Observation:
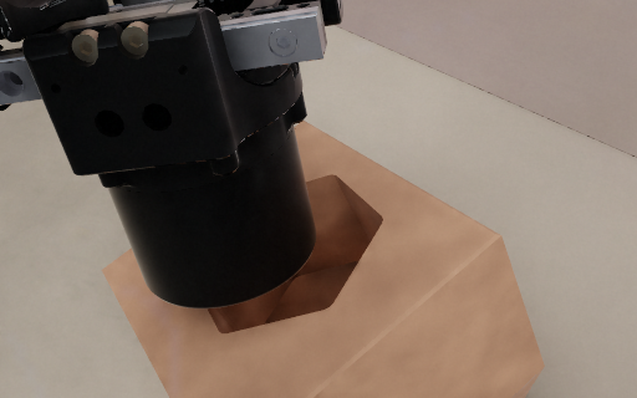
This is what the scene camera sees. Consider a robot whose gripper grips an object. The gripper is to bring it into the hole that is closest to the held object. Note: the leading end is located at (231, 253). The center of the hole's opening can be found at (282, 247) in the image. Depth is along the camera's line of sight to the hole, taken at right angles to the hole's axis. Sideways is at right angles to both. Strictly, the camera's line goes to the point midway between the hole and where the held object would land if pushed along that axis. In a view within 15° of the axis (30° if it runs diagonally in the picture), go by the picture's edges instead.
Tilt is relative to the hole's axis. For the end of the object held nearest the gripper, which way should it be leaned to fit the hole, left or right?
left

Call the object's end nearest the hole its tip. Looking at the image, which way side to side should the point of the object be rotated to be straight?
Right

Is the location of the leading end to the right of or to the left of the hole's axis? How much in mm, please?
left, 12.8 mm

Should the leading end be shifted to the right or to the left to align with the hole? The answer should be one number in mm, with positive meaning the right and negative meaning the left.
12.8

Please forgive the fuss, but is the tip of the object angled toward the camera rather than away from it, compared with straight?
Yes

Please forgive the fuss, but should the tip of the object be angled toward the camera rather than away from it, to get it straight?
No
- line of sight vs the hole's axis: 51.5 deg
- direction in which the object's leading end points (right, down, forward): [0.17, 0.84, 0.51]
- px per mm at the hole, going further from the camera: 2.2
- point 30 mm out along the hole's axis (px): (233, 170)
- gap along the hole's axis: 6.2 mm
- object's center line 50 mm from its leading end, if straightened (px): (132, 114)
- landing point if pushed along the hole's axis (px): (241, 267)
